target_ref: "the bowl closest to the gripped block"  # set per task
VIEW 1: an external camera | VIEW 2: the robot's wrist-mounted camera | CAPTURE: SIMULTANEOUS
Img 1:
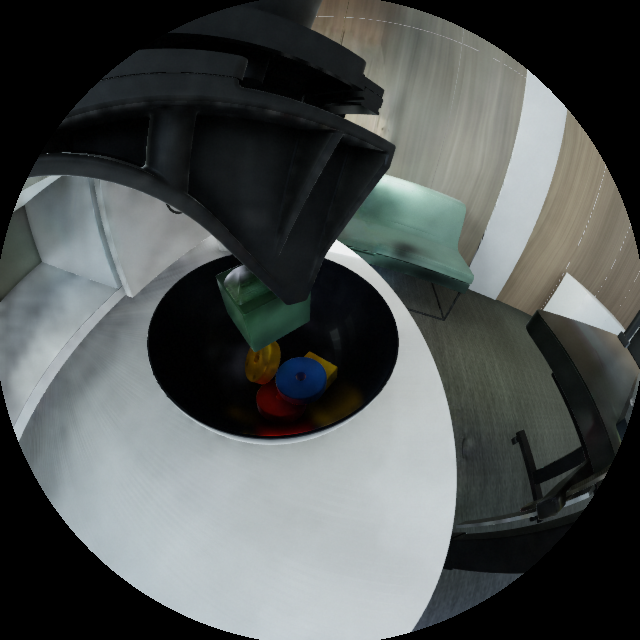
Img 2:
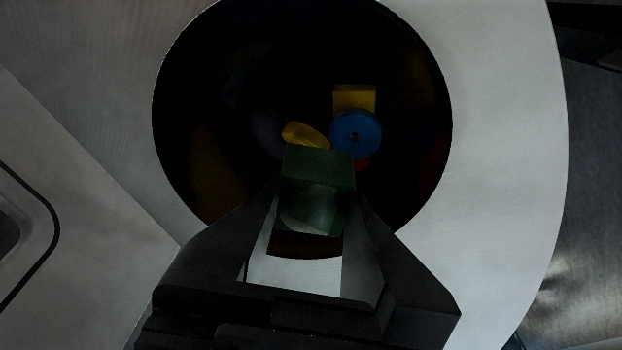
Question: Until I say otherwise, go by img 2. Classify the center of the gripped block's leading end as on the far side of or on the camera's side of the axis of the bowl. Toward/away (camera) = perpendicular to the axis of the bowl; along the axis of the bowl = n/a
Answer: far side
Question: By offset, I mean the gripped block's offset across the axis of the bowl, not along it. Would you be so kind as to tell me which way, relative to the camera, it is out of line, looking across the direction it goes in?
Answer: Away from the camera
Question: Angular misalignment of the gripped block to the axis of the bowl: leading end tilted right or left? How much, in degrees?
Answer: left, 1 deg
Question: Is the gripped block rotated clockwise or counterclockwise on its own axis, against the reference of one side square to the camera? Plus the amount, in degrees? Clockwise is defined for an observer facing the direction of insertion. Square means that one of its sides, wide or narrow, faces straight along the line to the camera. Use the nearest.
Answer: clockwise, 7 deg
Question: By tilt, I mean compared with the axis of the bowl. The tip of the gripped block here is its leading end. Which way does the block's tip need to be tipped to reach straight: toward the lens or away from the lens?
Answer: Away from the lens, by 7°.
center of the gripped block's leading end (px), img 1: (267, 316)
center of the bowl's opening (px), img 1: (272, 306)
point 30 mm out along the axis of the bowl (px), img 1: (272, 267)
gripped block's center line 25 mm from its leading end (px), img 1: (261, 285)
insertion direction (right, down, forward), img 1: [-0.14, 0.72, 0.68]
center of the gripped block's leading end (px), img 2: (314, 173)
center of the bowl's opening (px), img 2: (300, 153)
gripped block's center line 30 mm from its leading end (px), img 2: (312, 209)
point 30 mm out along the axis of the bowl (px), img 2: (295, 179)
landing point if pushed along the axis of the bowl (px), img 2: (314, 170)
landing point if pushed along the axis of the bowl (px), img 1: (267, 321)
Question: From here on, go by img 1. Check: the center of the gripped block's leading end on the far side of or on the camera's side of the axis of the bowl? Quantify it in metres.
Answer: camera's side, 0.0139 m
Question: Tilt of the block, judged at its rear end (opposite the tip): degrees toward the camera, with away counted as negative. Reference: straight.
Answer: 5°
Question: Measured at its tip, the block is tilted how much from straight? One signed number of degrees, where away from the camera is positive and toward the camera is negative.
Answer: +5°
